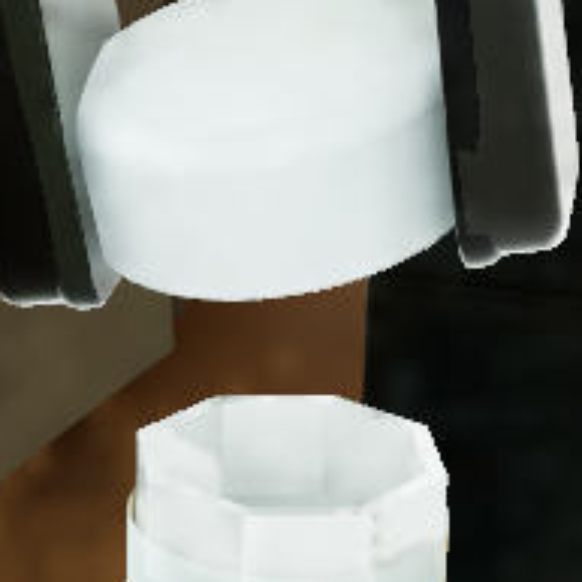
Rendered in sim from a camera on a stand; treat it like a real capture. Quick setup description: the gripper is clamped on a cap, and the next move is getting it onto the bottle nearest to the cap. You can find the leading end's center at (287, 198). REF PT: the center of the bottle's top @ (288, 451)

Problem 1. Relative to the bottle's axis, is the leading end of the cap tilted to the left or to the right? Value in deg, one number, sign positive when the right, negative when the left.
11
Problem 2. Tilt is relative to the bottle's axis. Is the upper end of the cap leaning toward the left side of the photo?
Yes
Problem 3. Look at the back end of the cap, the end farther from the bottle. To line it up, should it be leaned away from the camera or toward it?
Away
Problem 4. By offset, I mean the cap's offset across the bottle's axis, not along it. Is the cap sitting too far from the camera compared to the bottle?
No
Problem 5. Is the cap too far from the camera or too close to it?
Too close to the camera, by 1.5 mm.
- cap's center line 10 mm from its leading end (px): (264, 78)
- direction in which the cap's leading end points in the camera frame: [0.22, 0.83, 0.51]
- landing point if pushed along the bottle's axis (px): (279, 458)
